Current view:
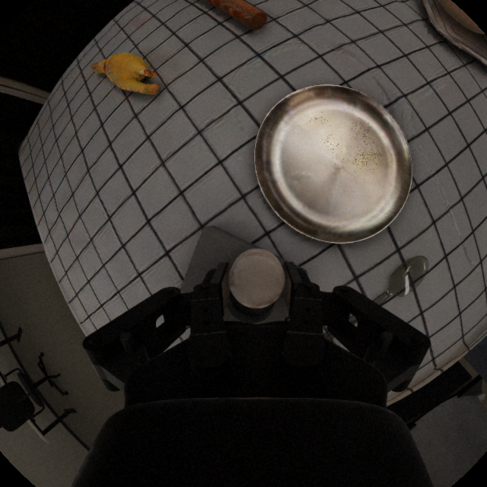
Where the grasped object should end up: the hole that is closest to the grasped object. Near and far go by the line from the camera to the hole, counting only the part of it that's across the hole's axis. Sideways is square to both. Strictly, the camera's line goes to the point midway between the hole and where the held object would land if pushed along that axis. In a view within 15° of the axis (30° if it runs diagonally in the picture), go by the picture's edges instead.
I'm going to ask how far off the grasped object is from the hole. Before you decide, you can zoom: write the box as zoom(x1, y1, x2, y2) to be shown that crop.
zoom(170, 140, 360, 330)
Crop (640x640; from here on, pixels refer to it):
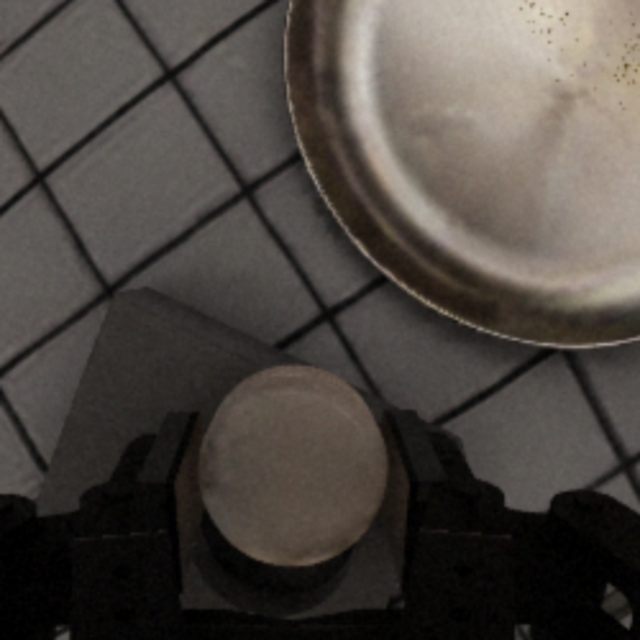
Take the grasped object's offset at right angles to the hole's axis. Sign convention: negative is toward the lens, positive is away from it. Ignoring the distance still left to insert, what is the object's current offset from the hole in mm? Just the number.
-24
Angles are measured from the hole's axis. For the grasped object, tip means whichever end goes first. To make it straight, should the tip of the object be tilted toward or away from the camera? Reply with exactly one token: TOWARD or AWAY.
TOWARD
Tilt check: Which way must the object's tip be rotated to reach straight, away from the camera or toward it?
The tip must be rotated 5° toward the camera.
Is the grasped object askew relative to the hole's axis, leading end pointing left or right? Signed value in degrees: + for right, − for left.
-8
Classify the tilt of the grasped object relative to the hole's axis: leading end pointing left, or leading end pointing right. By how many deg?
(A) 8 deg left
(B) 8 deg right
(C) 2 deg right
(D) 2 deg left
A
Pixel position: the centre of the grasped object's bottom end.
(292, 452)
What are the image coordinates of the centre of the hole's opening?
(269, 537)
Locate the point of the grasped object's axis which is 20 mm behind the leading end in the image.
(292, 480)
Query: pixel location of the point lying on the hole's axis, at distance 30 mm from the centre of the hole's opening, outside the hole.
(240, 593)
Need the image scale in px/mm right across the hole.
4.2
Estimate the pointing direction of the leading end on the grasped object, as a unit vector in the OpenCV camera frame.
[0.06, -0.12, 0.99]
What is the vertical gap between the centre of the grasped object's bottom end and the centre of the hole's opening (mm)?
8 mm
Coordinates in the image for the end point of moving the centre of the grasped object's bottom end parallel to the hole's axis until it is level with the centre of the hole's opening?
(298, 443)
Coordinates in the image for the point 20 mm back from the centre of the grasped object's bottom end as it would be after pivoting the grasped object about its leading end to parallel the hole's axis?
(276, 481)
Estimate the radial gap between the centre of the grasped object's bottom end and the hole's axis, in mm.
25 mm
